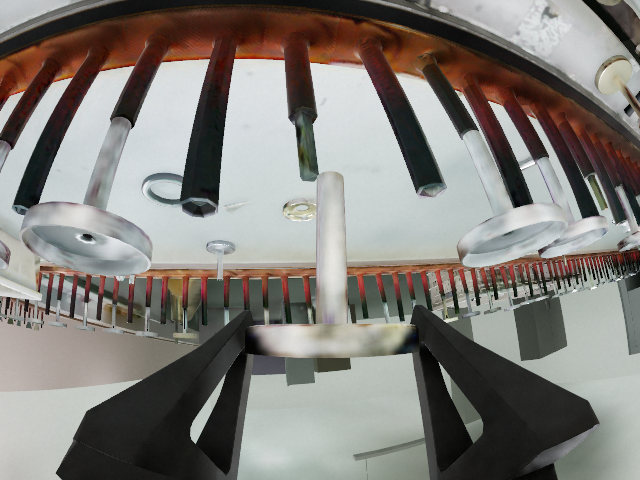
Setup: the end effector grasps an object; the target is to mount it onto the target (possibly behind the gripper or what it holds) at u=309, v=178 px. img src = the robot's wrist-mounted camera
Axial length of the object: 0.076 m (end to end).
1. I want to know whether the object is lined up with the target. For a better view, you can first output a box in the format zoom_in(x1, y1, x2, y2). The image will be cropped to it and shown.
zoom_in(280, 120, 390, 230)
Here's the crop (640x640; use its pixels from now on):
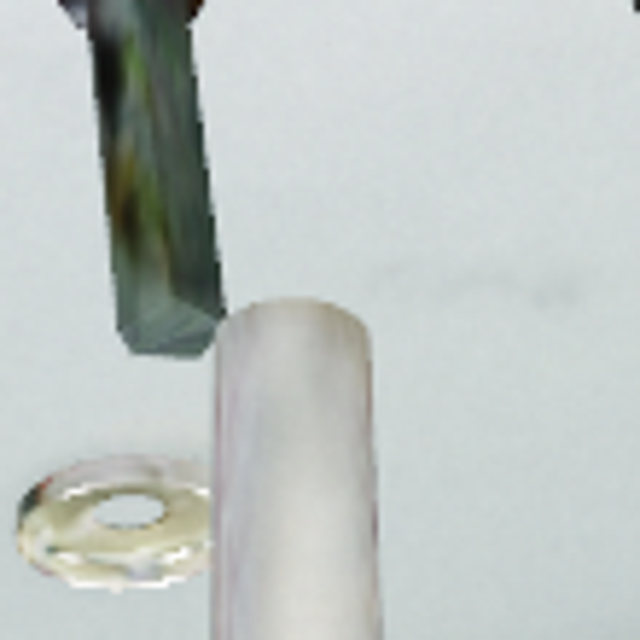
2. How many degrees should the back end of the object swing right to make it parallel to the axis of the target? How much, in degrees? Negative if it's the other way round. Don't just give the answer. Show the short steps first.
Leading end at (291, 341)
20 mm back along its center line: (295, 571)
If it were straight, that would be at (317, 569)
The difference has a component of 22.3 px left
At about 13.66 px/mm, that's 22.3 / 13.66 = 1.6 mm
Its back end leans asin(1.6 / 20) = 5° that way, so its leading end points right
Answer: 5
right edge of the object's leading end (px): (370, 340)
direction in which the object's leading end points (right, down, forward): [0.00, -0.93, 0.35]
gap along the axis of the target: 2.5 mm
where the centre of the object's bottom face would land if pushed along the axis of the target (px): (288, 315)
